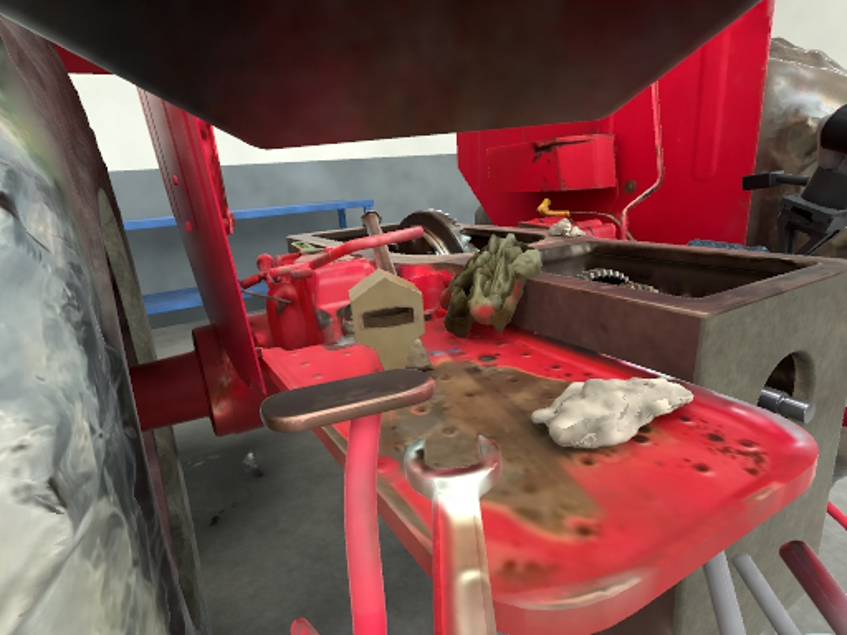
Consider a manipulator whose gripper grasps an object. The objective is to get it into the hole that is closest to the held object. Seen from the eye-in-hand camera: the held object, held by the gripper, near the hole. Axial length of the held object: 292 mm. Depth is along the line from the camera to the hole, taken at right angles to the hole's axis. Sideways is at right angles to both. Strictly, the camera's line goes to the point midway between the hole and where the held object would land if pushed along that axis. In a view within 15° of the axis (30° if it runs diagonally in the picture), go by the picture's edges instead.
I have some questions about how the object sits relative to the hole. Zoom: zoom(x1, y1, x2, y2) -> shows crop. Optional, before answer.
zoom(140, 145, 630, 635)
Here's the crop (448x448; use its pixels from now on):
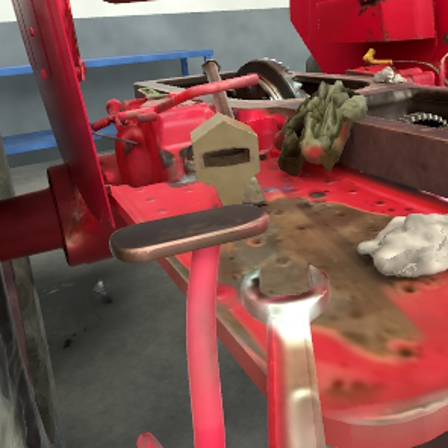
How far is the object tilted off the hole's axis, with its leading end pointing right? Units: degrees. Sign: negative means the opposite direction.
11.2
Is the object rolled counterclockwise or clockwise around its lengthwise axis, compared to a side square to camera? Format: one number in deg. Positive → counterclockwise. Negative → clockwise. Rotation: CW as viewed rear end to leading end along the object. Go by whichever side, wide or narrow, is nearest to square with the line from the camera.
0.9
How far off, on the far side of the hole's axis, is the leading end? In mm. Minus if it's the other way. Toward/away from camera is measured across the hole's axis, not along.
-3.2
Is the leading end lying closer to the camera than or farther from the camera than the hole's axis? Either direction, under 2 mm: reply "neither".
closer
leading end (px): (284, 270)
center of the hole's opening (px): (226, 157)
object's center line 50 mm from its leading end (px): (290, 355)
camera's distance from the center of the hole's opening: 38.4 cm
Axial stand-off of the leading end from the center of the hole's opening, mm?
Can't tell exactly from this far: roughly 177 to 216 mm. A closer look would settle it.
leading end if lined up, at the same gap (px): (279, 280)
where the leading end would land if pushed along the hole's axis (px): (229, 152)
